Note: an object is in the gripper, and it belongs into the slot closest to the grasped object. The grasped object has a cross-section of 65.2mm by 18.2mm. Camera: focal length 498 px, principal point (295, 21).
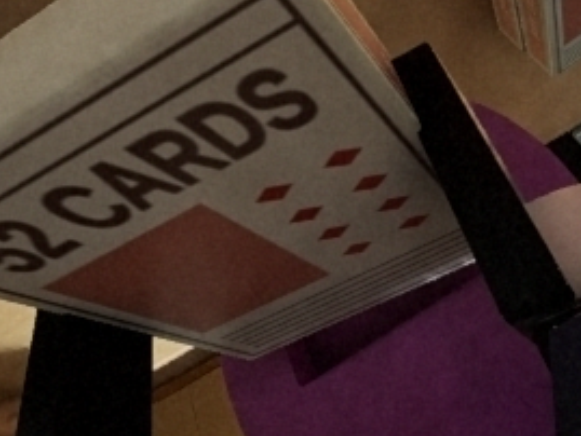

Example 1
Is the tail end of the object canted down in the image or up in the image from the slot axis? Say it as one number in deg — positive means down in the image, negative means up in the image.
-4
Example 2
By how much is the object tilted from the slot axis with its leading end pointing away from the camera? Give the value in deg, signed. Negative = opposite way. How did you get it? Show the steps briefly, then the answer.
Leading end at (360, 265)
50 mm back along its center line: (234, 186)
If it were straight, that would be at (254, 219)
The difference has a component of 32.9 px farther from the camera
At about 5.2 px/mm, that's 32.9 / 5.2 = 6.3 mm
Its tail end leans asin(6.3 / 50) = 7° that way, so its leading end points closer to the camera
Answer: -7
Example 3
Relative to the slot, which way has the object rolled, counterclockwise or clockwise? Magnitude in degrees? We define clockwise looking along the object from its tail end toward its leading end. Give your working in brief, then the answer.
Across its leading end, its midline runs from (244, 319) to (491, 204)
Matched to the slot, that would run from (248, 340) to (479, 186)
So it's rolled about 8° clockwise
Answer: Clockwise, 8°
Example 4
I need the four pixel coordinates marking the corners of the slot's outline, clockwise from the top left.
(270, 305), (472, 172), (526, 245), (299, 388)
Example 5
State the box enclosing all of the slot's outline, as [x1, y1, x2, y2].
[270, 172, 526, 388]
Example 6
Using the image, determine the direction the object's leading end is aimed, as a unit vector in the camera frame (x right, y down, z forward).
[0.50, 0.58, 0.65]
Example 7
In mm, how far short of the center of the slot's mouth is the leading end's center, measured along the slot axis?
23.1 mm
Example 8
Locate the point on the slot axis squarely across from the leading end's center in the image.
(359, 264)
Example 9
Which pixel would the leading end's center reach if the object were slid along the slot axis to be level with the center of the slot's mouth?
(389, 277)
